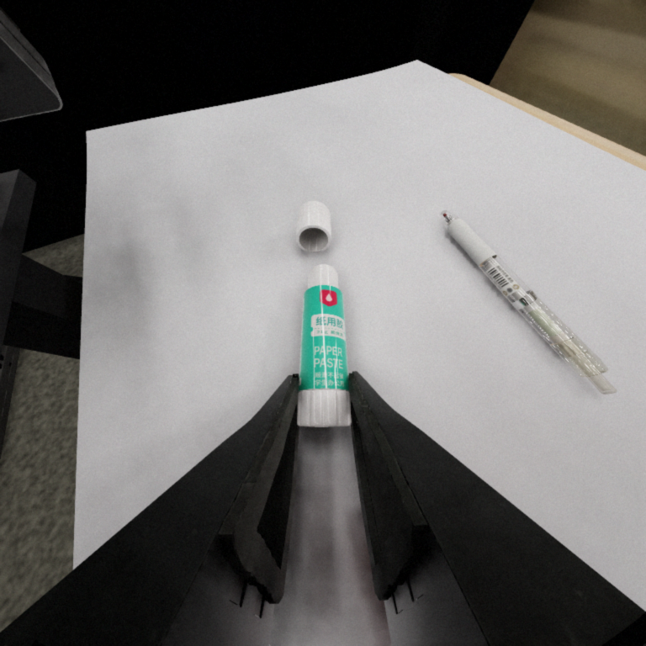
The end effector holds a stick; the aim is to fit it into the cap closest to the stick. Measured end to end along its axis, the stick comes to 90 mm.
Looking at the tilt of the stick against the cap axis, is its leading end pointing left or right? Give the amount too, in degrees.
0°

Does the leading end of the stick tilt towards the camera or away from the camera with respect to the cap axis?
away

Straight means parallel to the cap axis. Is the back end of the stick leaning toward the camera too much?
Yes

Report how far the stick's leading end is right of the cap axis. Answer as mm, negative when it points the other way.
+6.6

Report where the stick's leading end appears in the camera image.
[323, 273]

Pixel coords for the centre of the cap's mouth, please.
[313, 240]

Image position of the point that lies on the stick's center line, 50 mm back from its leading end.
[323, 343]

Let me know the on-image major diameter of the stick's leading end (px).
26 px

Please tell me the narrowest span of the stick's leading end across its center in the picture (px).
18 px

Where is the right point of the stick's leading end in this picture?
[336, 273]

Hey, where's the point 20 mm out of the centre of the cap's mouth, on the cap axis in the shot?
[313, 262]

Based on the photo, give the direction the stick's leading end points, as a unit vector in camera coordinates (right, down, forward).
[-0.01, -0.89, 0.45]

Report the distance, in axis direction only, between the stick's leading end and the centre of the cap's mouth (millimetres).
28.0 mm

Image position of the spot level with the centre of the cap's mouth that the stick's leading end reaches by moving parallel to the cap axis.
[322, 242]

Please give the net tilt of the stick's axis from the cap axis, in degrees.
3°
